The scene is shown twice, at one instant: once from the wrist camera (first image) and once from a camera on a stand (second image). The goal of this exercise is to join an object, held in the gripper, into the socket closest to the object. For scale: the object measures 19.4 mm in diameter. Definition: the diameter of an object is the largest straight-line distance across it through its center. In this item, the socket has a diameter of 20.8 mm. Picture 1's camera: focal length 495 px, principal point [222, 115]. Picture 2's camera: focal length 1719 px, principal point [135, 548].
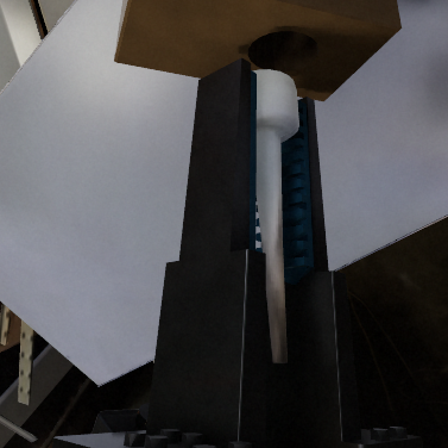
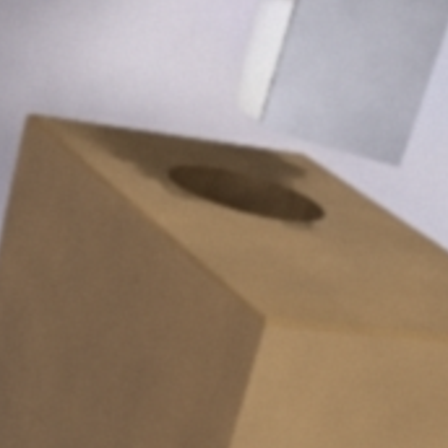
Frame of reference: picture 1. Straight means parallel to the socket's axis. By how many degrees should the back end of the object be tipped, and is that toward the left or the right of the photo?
2°, toward the left.

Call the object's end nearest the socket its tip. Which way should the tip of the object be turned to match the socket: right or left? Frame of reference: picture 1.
Right

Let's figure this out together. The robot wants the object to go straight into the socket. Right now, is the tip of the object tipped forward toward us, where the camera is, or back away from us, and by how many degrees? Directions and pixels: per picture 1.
Back away from us, 2 degrees.

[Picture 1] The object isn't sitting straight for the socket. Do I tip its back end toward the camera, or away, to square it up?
Away

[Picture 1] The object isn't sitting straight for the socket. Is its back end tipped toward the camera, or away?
Toward

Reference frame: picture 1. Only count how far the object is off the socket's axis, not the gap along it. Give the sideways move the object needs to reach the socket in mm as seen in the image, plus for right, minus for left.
+6 mm

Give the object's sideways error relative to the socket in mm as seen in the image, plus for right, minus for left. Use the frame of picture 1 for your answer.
-6 mm
